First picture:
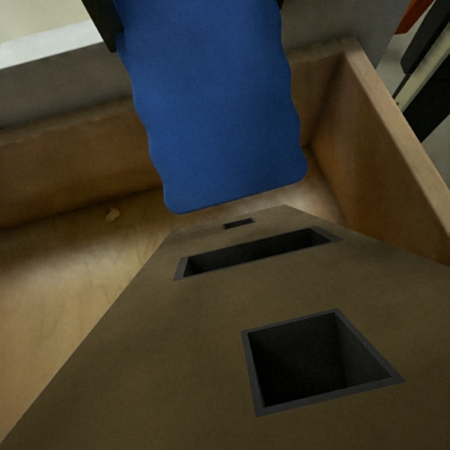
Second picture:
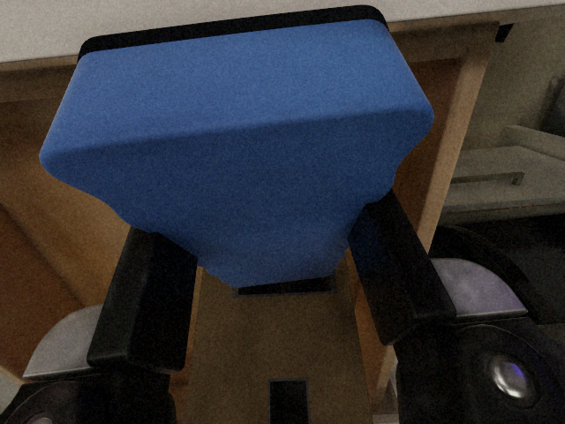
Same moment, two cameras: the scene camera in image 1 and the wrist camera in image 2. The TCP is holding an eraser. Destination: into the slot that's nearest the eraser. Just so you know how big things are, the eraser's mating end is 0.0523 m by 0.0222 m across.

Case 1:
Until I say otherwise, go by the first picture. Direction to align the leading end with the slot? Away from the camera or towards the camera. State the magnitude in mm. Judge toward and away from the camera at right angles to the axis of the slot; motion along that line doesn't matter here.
0 mm
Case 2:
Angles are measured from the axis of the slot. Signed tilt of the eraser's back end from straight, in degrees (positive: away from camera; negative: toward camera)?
-3°
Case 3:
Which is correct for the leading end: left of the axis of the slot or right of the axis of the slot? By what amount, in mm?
1 mm left
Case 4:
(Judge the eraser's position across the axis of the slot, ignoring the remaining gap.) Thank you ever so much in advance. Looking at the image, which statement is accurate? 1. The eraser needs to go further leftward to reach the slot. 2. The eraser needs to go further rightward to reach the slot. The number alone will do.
2
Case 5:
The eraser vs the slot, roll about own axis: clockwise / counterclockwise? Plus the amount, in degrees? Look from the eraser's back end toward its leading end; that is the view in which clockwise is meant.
4° counterclockwise
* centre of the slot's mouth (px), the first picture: (252, 250)
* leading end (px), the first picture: (236, 197)
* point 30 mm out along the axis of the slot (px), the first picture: (235, 176)
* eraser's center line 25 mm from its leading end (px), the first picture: (220, 130)
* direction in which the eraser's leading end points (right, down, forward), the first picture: [0.25, 0.94, 0.22]
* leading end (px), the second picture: (279, 261)
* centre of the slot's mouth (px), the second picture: (283, 271)
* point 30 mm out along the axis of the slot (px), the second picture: (282, 256)
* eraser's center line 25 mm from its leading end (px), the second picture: (276, 246)
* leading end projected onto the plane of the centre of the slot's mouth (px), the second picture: (281, 272)
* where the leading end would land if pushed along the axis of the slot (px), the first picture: (249, 251)
